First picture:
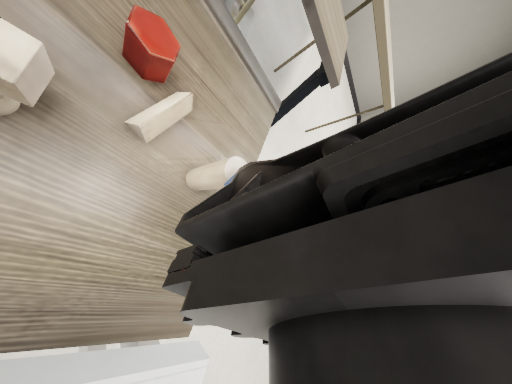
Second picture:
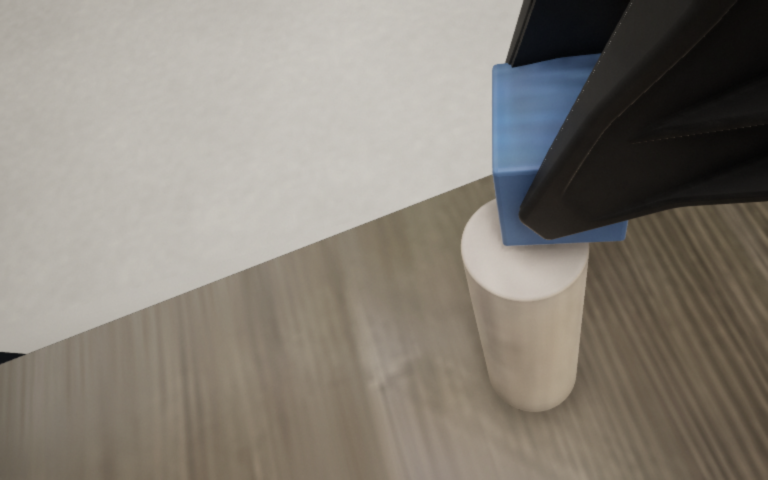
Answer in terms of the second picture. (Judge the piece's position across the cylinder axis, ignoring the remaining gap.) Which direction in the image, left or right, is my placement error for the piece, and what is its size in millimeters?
Right, 8.6 mm

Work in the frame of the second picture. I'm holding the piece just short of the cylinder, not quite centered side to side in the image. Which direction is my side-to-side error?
Rightward.

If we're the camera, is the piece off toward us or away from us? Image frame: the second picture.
away from us
